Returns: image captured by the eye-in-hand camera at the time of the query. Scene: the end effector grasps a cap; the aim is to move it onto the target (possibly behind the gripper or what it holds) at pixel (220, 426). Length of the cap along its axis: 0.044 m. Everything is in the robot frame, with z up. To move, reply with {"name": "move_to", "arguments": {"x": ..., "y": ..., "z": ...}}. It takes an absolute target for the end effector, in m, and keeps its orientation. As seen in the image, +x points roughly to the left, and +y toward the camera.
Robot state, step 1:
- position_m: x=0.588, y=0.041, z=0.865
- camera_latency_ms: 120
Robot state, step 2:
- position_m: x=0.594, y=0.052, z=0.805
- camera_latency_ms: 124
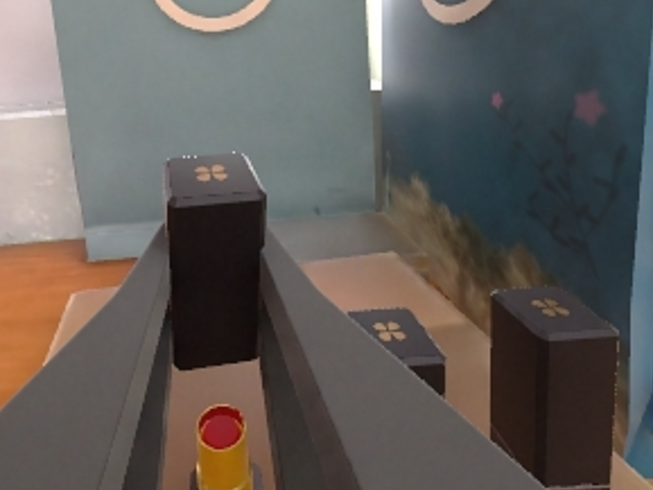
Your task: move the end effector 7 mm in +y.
{"name": "move_to", "arguments": {"x": 0.594, "y": 0.059, "z": 0.805}}
